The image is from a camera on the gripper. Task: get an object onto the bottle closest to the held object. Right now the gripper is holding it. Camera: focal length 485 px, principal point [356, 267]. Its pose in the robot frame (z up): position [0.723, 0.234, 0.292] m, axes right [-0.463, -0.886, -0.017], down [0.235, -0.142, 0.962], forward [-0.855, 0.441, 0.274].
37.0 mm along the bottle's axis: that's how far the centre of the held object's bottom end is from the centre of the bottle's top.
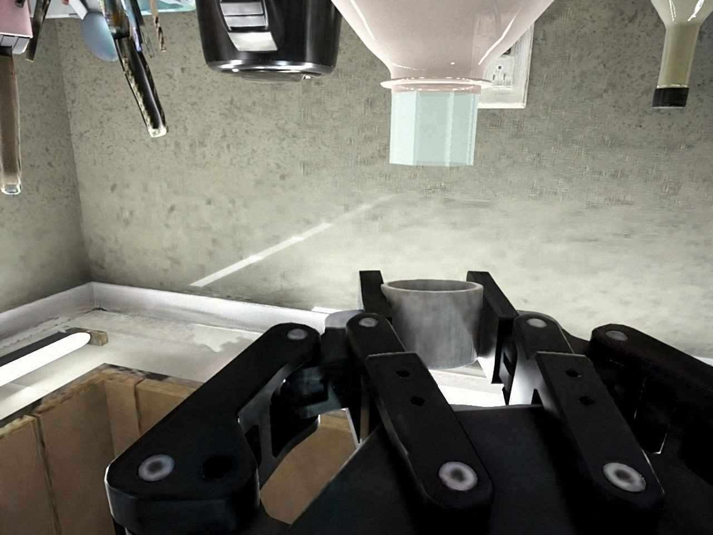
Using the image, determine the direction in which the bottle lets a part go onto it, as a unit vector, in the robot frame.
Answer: [0.00, 0.00, -1.00]
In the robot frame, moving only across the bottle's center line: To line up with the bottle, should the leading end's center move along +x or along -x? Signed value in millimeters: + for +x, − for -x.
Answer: -6.6
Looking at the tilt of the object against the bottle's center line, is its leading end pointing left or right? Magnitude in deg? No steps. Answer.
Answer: 2° left
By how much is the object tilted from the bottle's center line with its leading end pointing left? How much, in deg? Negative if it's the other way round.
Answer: 2
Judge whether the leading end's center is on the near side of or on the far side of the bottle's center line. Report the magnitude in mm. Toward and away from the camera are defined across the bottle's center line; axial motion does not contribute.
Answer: Can't tell exactly from this view: somewhere between 14.0 mm to the near side and 6.0 mm to the far side. A closer look or another angle would help.
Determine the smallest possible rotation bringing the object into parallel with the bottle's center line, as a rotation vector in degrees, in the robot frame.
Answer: [-5, -9, 0]
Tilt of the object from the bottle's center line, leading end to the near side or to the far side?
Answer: far side
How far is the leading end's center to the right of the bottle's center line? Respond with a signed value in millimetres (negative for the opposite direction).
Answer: 2.5
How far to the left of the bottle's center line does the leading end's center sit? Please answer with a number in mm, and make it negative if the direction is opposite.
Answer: -2.5
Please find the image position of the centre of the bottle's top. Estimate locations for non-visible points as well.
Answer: [430, 163]
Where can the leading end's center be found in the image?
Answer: [431, 284]
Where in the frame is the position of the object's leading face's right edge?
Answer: [483, 285]
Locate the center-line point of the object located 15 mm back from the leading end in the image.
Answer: [430, 330]
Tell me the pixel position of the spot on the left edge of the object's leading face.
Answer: [380, 282]
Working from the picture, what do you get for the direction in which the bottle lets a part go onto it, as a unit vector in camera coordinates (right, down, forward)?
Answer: [0.02, -0.96, -0.27]
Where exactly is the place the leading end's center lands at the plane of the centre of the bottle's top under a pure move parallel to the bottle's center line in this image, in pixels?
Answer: [438, 165]
